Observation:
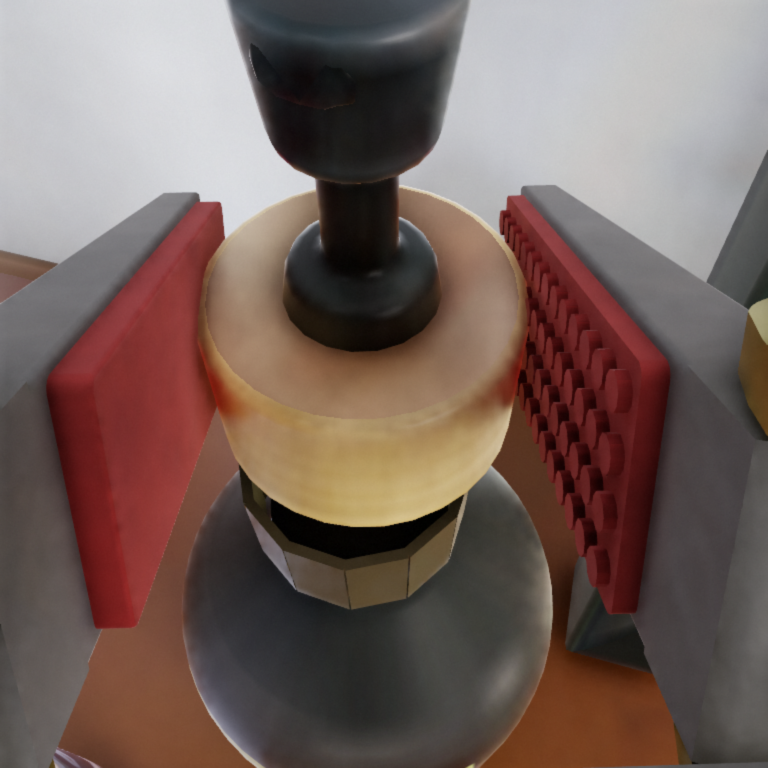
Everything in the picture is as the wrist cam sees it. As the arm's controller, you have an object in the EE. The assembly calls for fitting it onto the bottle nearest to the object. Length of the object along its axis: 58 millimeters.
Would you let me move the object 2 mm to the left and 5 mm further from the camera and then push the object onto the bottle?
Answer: Not yet. That move goes the wrong way. Tilt the object's top 5.6° nearer to the camera, pivoting on its bottom. Move the object 2 mm to the left and 5 mm nearer to the camera. Then guide it straight on.
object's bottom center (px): (367, 402)
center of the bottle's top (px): (354, 453)
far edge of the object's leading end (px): (358, 297)
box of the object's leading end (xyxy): [225, 297, 507, 531]
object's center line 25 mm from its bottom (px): (361, 271)
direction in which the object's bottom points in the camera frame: [0.01, 0.59, 0.81]
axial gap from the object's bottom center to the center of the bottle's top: 5 mm
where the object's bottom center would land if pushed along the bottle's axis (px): (367, 418)
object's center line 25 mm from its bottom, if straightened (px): (361, 288)
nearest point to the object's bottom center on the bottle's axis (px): (353, 438)
